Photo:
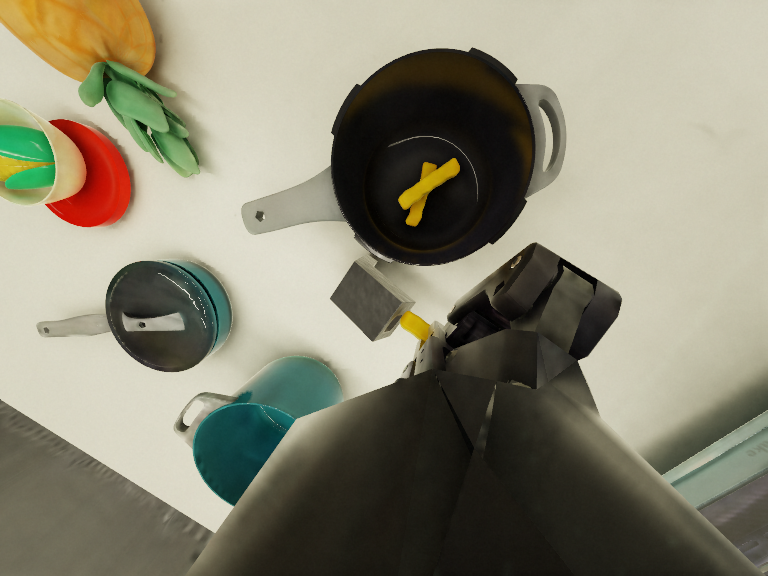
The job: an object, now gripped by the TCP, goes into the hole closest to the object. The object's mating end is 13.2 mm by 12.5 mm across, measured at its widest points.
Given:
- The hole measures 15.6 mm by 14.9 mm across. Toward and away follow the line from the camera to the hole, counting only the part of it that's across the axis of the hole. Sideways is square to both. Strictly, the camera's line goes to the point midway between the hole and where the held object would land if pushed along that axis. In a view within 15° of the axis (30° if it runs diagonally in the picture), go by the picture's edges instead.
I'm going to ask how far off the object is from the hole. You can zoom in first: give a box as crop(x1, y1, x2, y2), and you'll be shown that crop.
crop(340, 270, 440, 370)
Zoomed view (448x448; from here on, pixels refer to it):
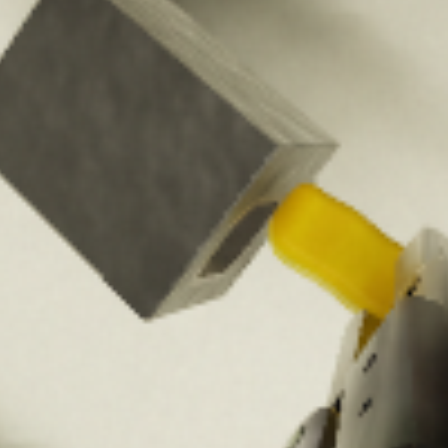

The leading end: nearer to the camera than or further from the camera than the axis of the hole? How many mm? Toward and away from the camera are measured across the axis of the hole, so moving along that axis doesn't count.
Can't tell exactly from this view: somewhere between 16.0 mm nearer and 3.0 mm nearer. I'd look again from closer, or from another side.

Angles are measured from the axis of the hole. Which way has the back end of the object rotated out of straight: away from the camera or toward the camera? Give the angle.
Away from the camera, 5°

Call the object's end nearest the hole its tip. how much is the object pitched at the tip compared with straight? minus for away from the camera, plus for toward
+5°

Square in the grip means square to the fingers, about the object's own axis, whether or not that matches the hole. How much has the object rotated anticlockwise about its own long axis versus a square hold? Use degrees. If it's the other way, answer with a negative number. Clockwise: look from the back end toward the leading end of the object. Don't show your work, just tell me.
-25

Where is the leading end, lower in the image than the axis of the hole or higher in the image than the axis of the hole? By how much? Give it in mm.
higher, 8.6 mm

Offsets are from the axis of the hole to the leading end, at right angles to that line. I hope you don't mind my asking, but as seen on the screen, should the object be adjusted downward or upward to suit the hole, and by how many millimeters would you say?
Downward, 8.6 mm

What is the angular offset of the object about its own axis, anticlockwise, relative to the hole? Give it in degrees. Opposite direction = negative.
-25

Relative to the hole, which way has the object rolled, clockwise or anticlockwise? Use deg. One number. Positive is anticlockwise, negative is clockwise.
-25

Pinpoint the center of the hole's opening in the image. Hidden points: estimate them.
[239, 239]

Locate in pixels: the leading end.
[279, 204]

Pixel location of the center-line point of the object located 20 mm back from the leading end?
[381, 285]

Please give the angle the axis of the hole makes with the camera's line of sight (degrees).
76 degrees

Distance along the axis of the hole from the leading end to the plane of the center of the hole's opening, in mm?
2.5 mm

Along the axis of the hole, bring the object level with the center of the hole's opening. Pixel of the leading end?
[268, 194]
